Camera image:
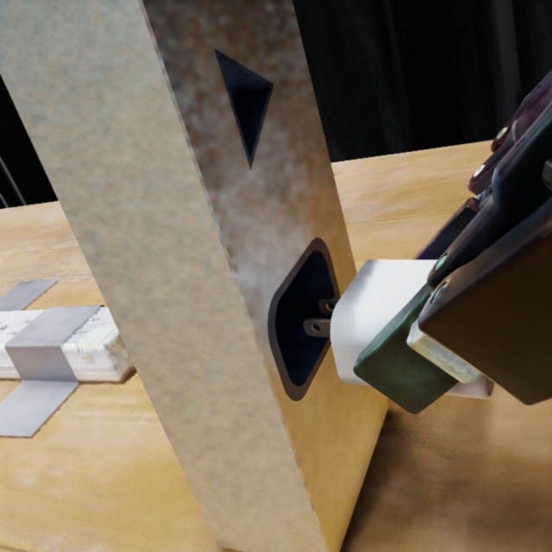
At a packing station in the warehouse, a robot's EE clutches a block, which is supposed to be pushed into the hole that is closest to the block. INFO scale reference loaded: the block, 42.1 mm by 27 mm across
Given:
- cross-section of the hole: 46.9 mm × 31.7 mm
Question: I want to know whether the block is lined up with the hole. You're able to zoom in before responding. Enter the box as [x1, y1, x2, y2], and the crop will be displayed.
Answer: [240, 200, 480, 440]
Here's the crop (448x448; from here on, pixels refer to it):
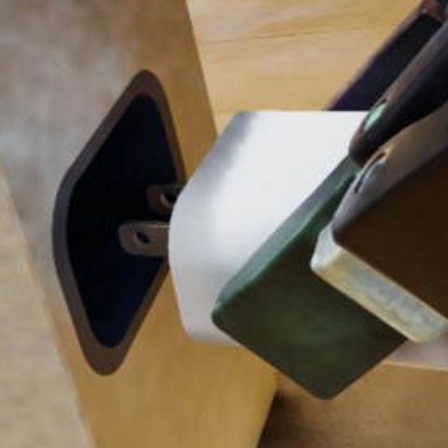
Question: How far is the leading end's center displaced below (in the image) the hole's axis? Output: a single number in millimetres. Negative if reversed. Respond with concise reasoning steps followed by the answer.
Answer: Leading end at (135, 216), hole at (129, 214)
Gap along the axis ≈ 1.0 mm
Pushed straight in, it lands at (129, 216)
Its miss has a component of 1.4 px toward the bottom of the picture
Scale that way ≈ 5.7 px/mm
Offset = 1.4 / 5.7 = 0.2 mm
So: +0.2
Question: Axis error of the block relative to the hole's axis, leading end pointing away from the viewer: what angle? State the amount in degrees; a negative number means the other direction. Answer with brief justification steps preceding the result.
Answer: If it were straight, the block would be seen about 66° from end-on
It's seen about 64° from end-on
Its rear end leans 66 - 64 = 2° toward the viewer, so its leading end points away from the viewer
So: +2
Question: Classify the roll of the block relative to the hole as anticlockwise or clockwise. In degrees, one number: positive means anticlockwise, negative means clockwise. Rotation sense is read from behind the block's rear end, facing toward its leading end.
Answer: -1
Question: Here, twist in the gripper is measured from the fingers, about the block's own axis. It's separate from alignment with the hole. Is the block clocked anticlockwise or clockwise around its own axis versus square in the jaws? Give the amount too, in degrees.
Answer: 1° clockwise
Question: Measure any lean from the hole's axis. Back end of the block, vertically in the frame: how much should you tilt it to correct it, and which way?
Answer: 4°, up
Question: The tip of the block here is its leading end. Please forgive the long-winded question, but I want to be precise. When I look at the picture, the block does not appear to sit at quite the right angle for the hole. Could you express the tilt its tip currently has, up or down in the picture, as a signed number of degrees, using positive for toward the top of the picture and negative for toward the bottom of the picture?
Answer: +4°
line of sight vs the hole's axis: 66°
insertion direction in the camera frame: [-0.89, 0.04, 0.46]
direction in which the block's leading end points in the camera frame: [-0.87, -0.02, 0.49]
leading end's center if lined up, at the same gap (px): (134, 214)
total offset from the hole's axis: 0.4 mm
